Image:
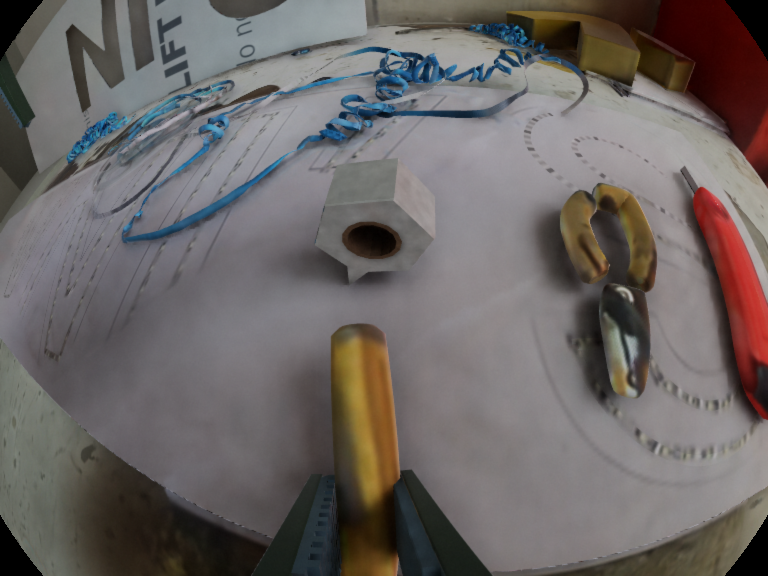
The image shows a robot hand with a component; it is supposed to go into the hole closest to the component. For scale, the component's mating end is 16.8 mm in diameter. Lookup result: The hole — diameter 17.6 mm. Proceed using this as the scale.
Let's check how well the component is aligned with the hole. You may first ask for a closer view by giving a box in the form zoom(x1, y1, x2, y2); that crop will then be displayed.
zoom(140, 140, 550, 550)
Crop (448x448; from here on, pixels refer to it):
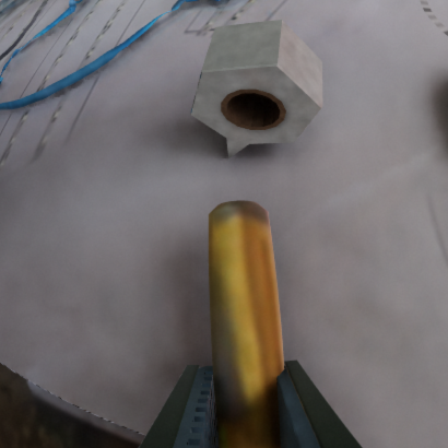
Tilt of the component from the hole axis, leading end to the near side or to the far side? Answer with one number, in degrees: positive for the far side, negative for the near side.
-9
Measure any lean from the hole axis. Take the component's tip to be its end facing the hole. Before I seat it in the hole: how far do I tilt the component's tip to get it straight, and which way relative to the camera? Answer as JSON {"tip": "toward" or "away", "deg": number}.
{"tip": "away", "deg": 9}
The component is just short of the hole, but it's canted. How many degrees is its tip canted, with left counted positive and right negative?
+8°
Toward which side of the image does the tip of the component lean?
Left
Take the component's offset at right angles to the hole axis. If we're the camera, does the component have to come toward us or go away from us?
away from us
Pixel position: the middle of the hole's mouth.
(253, 111)
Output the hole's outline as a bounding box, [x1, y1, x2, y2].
[226, 93, 279, 126]
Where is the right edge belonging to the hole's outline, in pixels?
(280, 115)
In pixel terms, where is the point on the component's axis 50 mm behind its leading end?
(243, 391)
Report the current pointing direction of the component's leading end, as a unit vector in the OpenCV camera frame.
[-0.03, -0.94, 0.35]
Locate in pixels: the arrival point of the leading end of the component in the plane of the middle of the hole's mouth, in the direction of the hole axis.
(253, 106)
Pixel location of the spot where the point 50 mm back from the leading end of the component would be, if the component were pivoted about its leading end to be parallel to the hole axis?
(215, 398)
